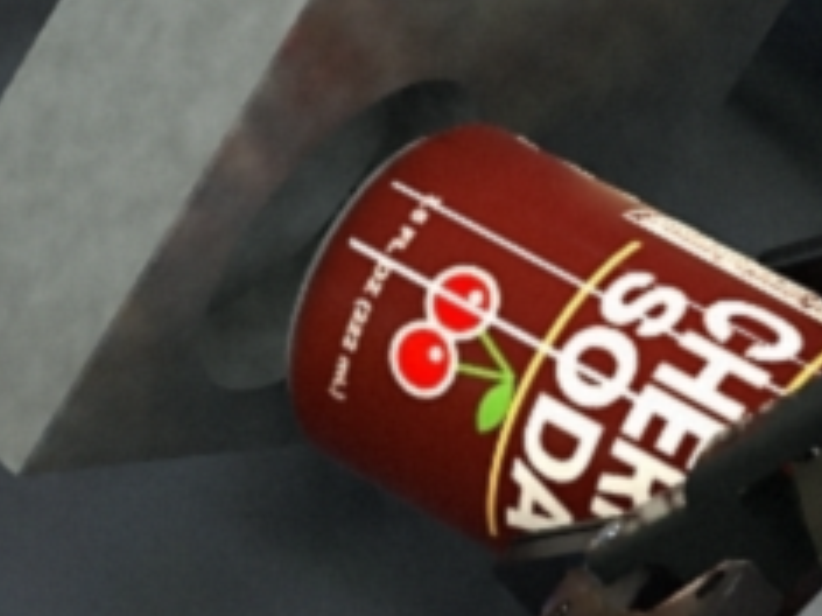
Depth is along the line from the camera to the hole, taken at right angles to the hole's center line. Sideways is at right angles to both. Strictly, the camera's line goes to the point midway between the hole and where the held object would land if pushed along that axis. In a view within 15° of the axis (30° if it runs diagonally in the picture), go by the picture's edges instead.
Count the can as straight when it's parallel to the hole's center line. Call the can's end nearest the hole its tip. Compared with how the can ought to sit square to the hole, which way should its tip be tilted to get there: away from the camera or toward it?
Toward it
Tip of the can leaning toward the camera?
No
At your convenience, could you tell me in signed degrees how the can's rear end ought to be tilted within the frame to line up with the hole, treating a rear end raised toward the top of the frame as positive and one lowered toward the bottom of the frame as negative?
-10.5°
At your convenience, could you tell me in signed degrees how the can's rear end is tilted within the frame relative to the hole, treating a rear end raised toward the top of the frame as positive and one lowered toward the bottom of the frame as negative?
+10.5°
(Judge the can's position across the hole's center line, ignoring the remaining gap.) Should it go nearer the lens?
Yes
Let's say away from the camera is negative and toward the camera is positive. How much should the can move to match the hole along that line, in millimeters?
+2.6 mm
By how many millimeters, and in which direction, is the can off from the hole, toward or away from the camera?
2.6 mm away from the camera
